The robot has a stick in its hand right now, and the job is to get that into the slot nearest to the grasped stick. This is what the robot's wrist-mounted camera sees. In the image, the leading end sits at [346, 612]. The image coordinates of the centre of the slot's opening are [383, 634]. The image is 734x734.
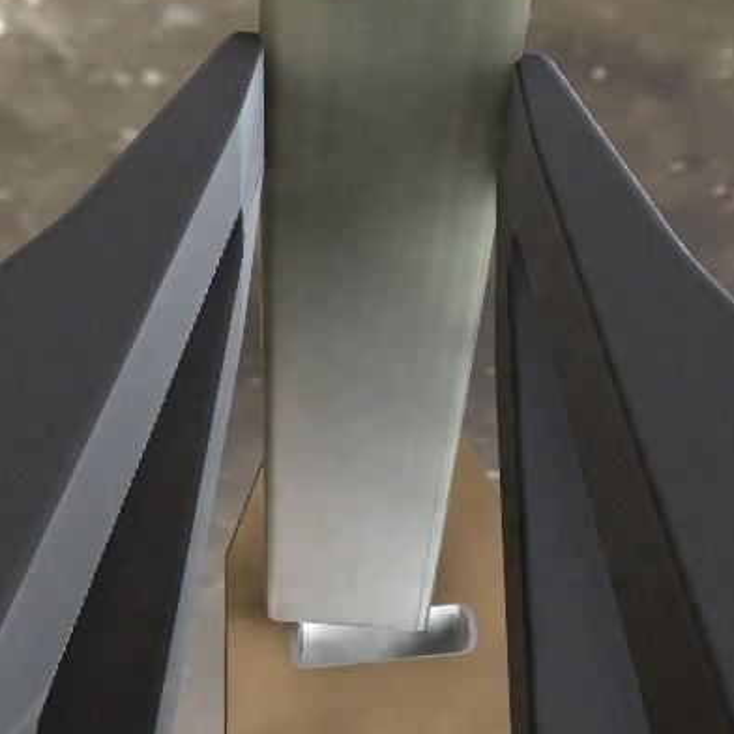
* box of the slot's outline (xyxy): [296, 603, 472, 667]
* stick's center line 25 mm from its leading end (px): [352, 530]
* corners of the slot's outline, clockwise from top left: [296, 619], [465, 603], [472, 650], [298, 667]
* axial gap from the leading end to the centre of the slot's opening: 1 mm
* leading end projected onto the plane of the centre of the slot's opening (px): [346, 617]
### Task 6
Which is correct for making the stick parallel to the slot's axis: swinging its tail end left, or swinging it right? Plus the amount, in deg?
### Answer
1 degree left
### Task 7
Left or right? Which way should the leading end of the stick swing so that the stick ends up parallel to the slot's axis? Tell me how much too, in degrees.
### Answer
1 degree right
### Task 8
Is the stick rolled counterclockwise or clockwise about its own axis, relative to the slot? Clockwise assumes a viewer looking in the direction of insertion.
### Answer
clockwise
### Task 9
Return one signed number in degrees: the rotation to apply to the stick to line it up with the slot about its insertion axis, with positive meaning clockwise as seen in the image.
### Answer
-9
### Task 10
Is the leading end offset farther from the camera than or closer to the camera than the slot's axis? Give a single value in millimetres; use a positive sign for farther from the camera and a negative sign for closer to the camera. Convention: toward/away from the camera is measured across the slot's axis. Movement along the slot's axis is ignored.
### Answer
2
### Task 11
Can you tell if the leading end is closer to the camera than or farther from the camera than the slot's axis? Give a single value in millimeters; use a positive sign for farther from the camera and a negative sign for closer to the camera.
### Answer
2
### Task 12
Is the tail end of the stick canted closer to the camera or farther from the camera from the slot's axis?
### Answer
closer
